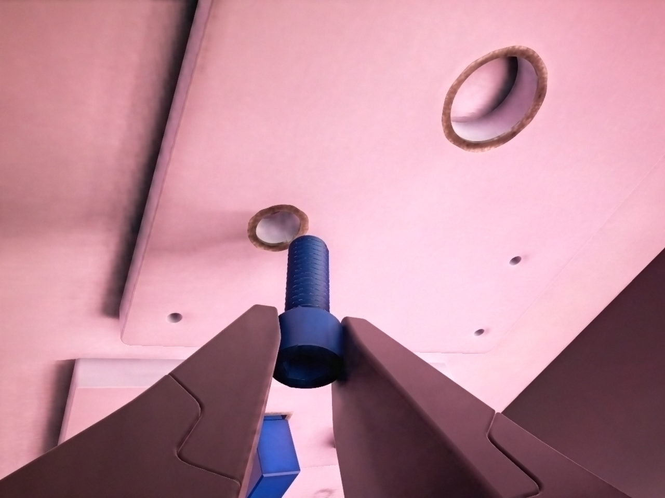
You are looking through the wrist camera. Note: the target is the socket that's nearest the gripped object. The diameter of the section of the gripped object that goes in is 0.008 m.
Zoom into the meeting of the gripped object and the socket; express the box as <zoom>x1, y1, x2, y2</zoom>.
<zoom>140, 170, 390, 420</zoom>
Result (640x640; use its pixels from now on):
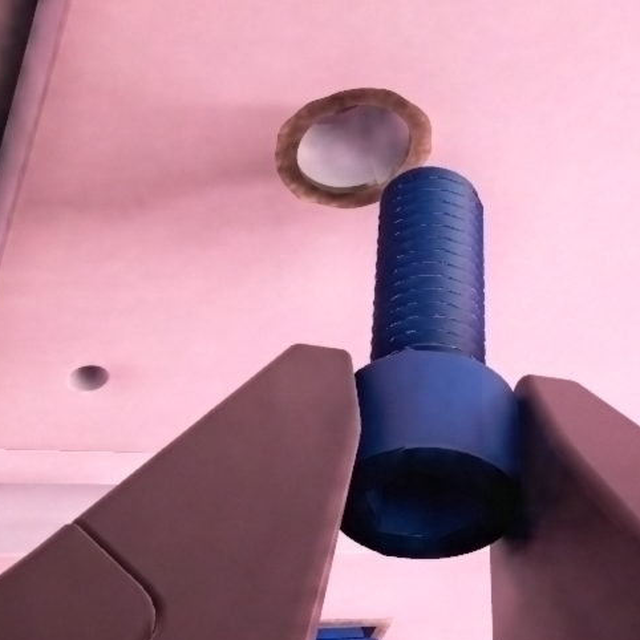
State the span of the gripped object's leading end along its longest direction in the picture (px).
104 px
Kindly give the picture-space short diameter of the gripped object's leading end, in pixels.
75 px
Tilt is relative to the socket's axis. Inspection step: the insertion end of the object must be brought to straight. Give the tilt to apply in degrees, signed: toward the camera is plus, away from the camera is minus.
5°
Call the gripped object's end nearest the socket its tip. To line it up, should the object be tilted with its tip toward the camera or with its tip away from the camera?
Tilt it 5° with its tip toward the camera.
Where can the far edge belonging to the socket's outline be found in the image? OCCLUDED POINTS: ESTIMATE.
(369,188)
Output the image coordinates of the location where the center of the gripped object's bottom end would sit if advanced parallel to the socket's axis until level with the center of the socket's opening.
(408,143)
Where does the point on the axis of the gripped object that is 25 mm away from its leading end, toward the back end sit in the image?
(425,469)
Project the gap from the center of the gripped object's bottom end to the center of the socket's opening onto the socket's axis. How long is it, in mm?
7.4 mm
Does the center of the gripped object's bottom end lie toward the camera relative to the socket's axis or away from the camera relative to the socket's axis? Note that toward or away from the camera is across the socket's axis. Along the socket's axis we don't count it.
Away
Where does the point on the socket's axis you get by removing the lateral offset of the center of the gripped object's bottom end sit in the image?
(375,213)
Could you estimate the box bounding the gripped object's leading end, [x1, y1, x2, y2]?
[379, 166, 483, 241]
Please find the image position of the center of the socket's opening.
(354,150)
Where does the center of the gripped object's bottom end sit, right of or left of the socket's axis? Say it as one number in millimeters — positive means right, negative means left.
4.3
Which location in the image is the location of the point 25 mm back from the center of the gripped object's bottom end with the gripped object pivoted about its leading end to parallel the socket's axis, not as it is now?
(528,463)
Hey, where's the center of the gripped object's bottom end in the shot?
(431,205)
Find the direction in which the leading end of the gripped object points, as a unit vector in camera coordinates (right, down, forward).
[-0.02, -0.69, 0.73]
